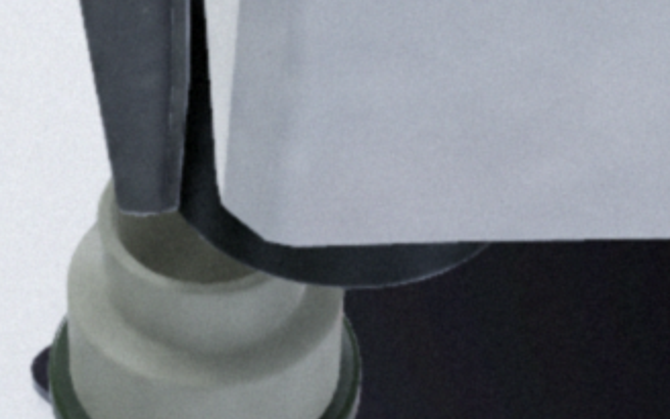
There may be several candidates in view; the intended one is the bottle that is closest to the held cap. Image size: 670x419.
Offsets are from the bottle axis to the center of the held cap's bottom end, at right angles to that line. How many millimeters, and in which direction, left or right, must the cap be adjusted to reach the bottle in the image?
12 mm, left
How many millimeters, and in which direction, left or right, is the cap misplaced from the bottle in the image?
12 mm, right
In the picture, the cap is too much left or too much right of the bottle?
Too much right
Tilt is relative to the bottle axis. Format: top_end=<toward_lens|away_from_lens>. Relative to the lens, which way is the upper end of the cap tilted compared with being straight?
top_end=away_from_lens
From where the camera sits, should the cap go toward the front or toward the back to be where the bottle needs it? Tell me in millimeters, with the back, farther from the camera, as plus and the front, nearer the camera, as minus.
+2 mm
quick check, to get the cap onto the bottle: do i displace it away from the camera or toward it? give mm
away from the camera, 2 mm
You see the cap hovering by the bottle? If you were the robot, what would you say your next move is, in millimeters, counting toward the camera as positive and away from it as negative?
-2 mm
